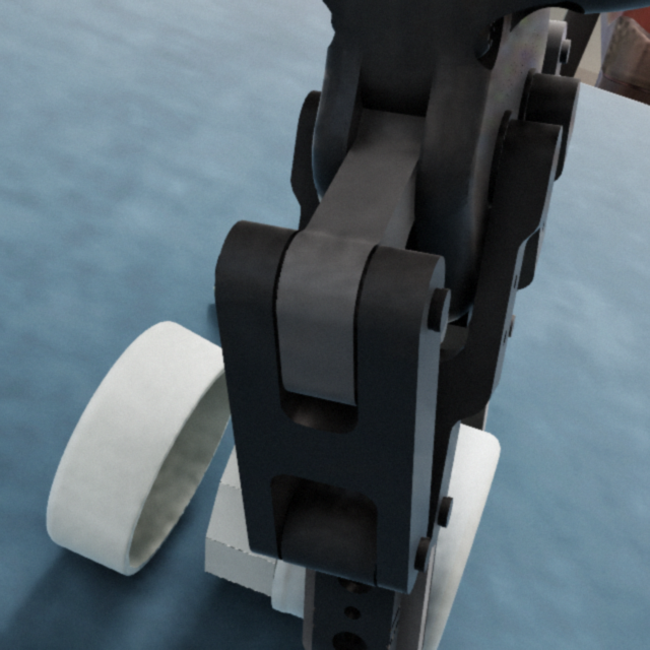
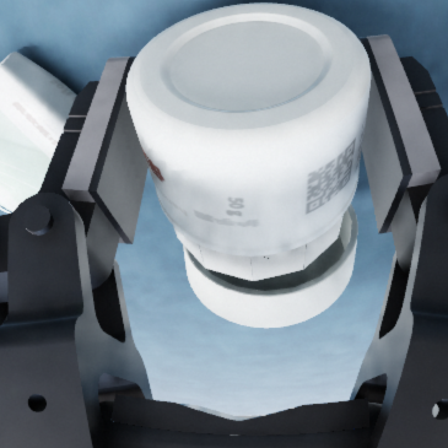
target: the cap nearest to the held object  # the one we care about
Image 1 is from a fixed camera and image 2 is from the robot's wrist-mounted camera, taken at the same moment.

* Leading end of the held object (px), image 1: (249, 471)
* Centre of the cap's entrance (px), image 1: (187, 465)
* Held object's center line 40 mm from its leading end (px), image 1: (426, 535)
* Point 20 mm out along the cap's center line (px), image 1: (269, 507)
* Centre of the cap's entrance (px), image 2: (270, 223)
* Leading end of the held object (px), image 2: (259, 204)
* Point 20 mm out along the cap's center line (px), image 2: (269, 175)
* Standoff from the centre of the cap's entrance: 12.9 mm
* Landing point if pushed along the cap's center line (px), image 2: (260, 233)
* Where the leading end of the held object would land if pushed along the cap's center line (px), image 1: (197, 445)

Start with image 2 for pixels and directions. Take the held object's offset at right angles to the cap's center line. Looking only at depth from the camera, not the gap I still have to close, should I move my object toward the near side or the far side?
Toward the far side.

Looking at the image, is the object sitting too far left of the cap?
Yes

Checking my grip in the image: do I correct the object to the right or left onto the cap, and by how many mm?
Right, 2.9 mm

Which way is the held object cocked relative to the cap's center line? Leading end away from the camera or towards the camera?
Away

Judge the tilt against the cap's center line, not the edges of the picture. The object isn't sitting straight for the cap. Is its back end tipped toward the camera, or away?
Toward

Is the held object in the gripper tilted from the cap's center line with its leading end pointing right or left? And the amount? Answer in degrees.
Right, 1 deg

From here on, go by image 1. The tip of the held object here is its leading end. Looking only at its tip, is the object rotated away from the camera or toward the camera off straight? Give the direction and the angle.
Away from the camera, 5°
